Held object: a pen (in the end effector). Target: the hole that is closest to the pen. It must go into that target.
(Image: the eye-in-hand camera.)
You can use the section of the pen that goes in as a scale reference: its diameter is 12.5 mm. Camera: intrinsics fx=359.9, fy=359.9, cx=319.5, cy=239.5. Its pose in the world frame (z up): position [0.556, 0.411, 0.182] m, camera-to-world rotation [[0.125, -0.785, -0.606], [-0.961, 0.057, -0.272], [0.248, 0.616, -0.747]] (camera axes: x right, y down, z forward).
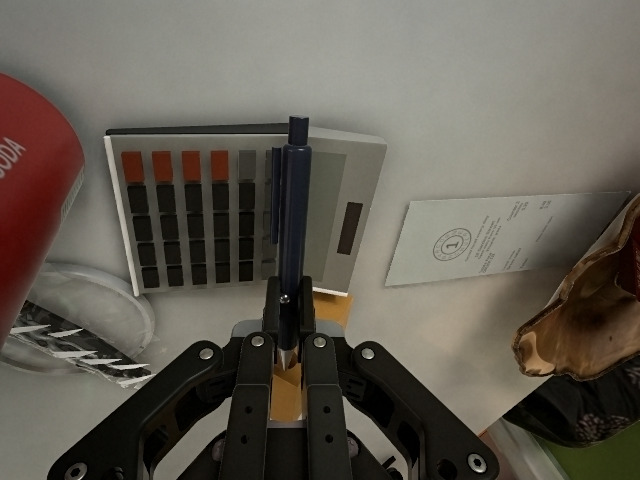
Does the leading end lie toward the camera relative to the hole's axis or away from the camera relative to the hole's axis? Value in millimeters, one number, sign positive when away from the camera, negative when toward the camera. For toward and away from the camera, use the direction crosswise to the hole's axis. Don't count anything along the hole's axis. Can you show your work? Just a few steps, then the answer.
Leading end at (285, 369), hole at (285, 358)
Gap along the axis ≈ 1.0 mm
Pushed straight in, it lands at (285, 370)
Its miss has a component of 12.2 px toward the camera
Scale that way ≈ 1.54 px/mm
Offset = 12.2 / 1.54 = 7.9 mm
=> -7.9

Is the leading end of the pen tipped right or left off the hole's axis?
right

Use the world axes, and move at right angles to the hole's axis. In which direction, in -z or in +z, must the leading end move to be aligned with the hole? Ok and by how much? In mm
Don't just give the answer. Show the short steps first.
Move right ≈ -0.6 mm, along [0.01, -0.97, 0.26]
Move away from the camera ≈ 7.9 mm, along [0.00, -0.26, -0.97]
z: -0.6 × 0.26 + 7.9 × -0.97 = -7.8 mm
=> -z, 7.8 mm

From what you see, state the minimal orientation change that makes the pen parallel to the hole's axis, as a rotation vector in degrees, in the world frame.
[0, -11, 1]

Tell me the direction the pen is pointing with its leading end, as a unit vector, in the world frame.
[-0.98, 0.01, 0.20]

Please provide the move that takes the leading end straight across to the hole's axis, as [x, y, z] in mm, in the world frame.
[0.0, -1.5, -7.8]

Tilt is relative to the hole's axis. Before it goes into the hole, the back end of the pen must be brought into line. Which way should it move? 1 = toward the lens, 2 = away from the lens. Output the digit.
1

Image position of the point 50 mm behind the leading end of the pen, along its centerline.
(289, 297)

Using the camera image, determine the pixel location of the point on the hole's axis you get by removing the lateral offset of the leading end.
(285, 357)
